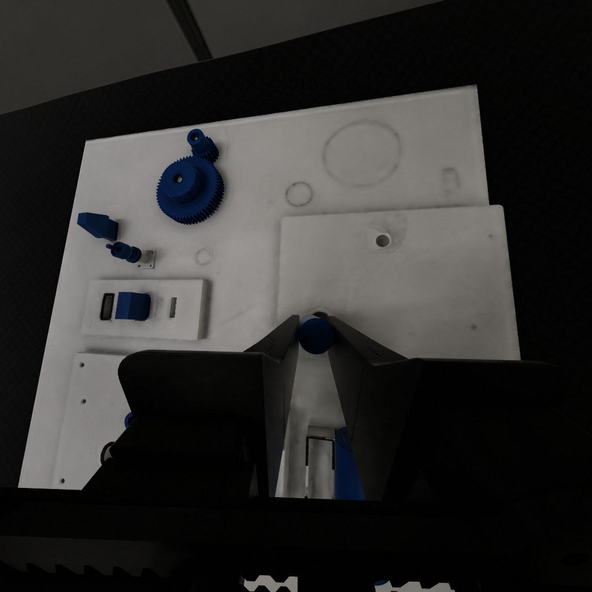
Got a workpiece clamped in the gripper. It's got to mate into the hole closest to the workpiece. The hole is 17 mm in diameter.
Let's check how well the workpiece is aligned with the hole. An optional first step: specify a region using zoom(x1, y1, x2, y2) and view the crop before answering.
zoom(240, 280, 340, 380)
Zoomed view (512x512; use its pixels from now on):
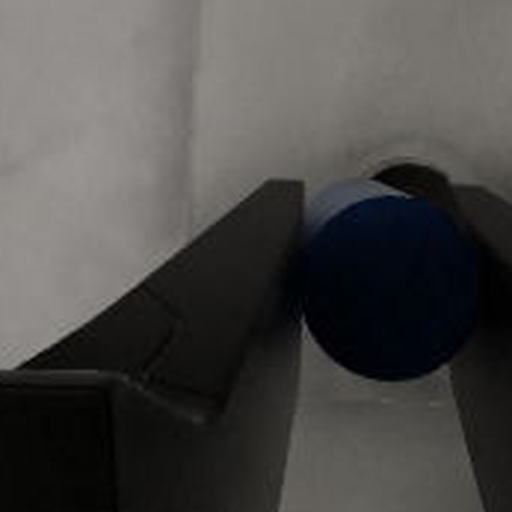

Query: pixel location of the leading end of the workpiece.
[357, 237]

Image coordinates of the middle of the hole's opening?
[405, 221]

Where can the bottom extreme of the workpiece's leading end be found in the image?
[358, 297]

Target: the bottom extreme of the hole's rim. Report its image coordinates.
[406, 285]

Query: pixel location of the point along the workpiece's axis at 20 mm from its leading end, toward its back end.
[368, 253]

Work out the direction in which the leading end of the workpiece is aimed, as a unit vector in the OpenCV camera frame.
[0.01, 0.06, 1.00]

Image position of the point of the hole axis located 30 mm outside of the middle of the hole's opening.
[393, 221]

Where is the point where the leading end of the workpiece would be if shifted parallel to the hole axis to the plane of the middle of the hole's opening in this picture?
[359, 237]

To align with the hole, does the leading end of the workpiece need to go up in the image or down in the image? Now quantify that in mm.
2 mm up

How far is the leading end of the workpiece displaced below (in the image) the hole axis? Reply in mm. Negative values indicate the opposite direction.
2

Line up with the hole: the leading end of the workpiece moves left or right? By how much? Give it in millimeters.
6 mm right

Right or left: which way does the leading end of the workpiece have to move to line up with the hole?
right

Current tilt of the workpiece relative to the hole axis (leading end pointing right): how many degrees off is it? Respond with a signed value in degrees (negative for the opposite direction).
-8

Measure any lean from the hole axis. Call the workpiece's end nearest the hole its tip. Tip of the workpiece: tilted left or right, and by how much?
Left by 8°

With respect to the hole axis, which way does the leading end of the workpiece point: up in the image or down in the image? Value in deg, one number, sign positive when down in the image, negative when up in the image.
-4

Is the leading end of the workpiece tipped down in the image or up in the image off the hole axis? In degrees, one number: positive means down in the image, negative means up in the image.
-4
